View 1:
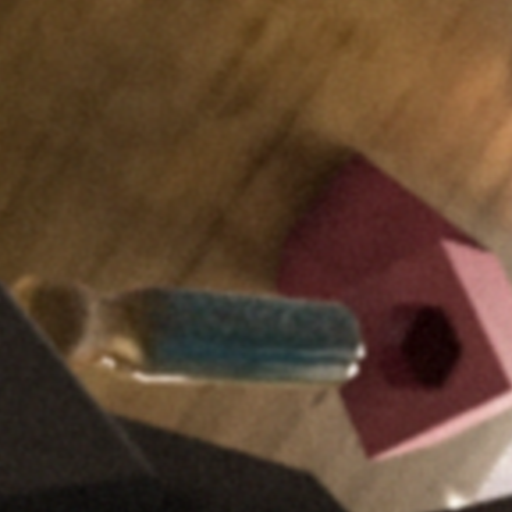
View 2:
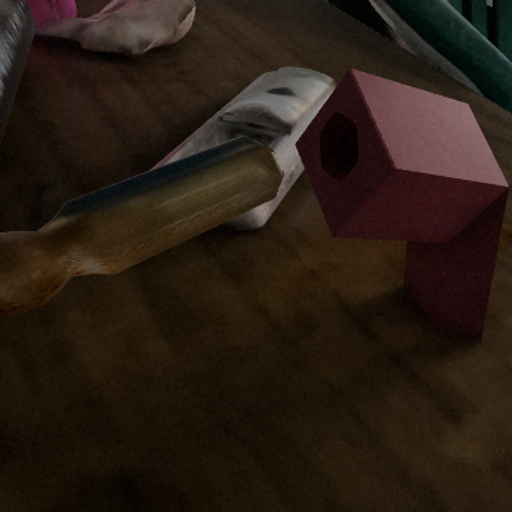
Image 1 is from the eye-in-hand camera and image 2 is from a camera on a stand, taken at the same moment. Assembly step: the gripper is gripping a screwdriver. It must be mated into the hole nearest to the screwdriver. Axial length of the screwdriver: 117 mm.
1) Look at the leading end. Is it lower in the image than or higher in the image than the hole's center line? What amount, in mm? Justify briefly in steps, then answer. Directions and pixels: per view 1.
Leading end at [343, 345], hole at [415, 347]
Gap along the axis ≈ 17.7 mm
Pushed straight in, it lands at [381, 345]
Its miss has a component of 1.8 px toward the top of the picture
Scale that way ≈ 6.1 px/mm
Offset = 1.8 / 6.1 = 0.3 mm
Final answer: 0.3 mm higher
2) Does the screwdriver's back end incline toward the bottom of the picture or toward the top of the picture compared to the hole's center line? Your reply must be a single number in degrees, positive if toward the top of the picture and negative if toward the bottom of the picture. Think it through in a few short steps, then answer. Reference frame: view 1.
Leading end at [343, 345]
30 mm back along its center line: [183, 334]
If it were straight, that would be at [263, 346]
The difference has a component of 12.3 px toward the top of the picture
At about 7.56 px/mm, that's 12.3 / 7.56 = 1.6 mm
Its back end leans asin(1.6 / 30) = 3° that way, so its leading end points toward the bottom of the picture
Final answer: 3
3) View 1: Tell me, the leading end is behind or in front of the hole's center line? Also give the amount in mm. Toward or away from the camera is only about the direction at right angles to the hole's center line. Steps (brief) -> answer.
View 1: leading end at [343, 345], hole at [415, 347]
View 2: leading end at [269, 163], hole at [338, 147]
Let g be the gap along the axis, d the offset away from view 1's camera, and s the offset downward in view 1
s ≈ -0.3 mm
In view 1 it looks 11.1 mm out along the axis: 0.3 g + 0.96 d = 11.1
In view 2 it looks 13.5 mm out along the axis: 0.82 g - 0.19 d - 0.55 s = 13.5
Solving: g = 17.7 mm, d = 6.0 mm
Final answer: 6.0 mm behind
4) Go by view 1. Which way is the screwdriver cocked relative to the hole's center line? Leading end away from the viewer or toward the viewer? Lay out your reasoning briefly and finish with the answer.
Leading end at [343, 345]
30 mm back along its center line: [183, 334]
If it were straight, that would be at [263, 346]
The difference has a component of 90.5 px away from the viewer
At about 6.68 px/mm, that's 90.5 / 6.68 = 13.5 mm
Its back end leans asin(13.5 / 30) = 27° that way, so its leading end points toward the viewer
Final answer: Toward
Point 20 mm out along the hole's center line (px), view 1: [376, 347]
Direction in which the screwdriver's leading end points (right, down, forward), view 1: [0.74, 0.18, 0.64]
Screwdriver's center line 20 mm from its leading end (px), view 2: [184, 199]
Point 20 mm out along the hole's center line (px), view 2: [257, 132]
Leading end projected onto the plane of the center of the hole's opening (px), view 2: [340, 173]
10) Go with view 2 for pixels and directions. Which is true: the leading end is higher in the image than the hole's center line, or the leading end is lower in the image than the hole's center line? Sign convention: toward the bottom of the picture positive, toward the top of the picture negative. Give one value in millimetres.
5.9
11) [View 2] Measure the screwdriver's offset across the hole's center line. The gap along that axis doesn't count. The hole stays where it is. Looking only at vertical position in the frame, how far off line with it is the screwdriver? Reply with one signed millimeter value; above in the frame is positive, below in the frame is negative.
-5.9 mm
